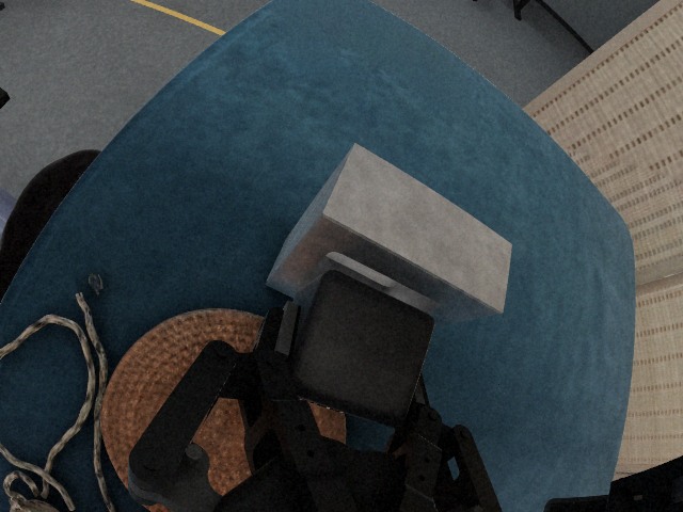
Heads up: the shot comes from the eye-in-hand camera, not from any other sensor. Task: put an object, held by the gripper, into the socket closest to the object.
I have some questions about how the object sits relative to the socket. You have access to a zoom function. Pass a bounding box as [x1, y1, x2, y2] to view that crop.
[240, 230, 490, 480]
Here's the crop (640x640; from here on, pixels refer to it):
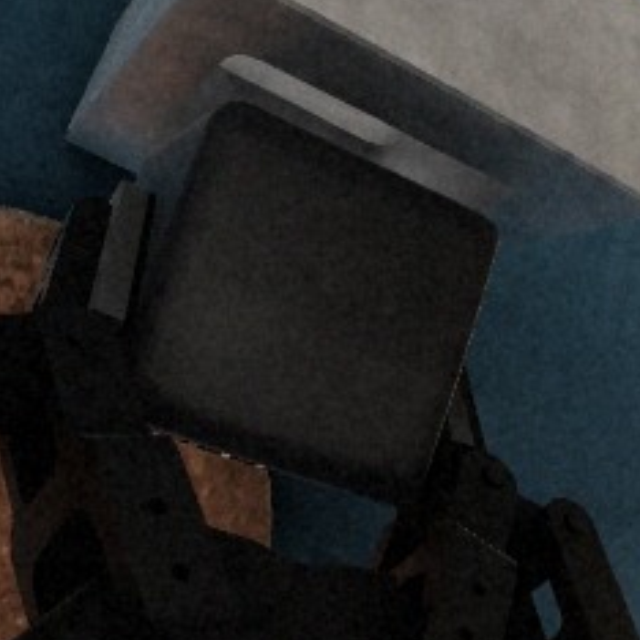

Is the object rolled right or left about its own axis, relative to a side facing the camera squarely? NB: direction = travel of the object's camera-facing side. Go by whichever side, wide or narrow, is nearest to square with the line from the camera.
right

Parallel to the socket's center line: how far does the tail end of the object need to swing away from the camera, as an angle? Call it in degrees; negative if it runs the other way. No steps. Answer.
-3

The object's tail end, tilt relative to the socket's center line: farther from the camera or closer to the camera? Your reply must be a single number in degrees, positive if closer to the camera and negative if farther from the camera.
-3

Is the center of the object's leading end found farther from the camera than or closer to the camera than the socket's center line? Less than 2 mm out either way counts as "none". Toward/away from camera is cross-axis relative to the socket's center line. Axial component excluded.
none
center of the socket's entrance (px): (307,163)
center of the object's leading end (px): (305,177)
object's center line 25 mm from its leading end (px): (266,294)
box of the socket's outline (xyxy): [135, 47, 524, 237]
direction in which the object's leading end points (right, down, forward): [0.32, -0.88, 0.36]
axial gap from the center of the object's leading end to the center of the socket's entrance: 3 mm
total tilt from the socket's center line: 4°
